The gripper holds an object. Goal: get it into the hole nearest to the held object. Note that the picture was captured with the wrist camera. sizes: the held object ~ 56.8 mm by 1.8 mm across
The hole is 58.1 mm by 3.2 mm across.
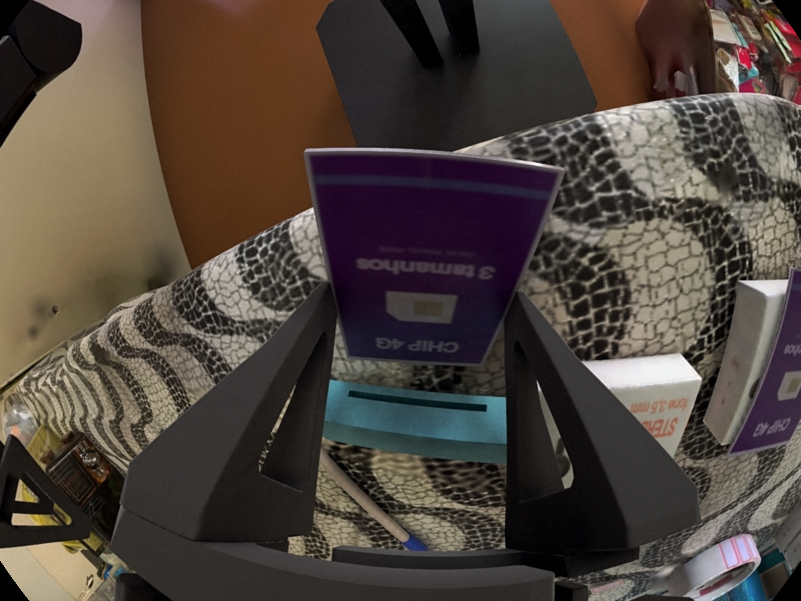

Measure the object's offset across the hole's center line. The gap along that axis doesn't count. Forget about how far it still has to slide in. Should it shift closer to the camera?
Yes
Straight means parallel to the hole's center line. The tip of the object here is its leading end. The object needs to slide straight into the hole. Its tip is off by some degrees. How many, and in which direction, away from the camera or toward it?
9.7 degrees, away from the camera.
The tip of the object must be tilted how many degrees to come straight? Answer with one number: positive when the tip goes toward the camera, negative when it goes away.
+9.7°
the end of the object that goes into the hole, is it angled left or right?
left
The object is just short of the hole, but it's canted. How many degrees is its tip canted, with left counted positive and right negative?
+8.5°
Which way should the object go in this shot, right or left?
It should go left.
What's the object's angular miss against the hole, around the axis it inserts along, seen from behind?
8.3 degrees counterclockwise
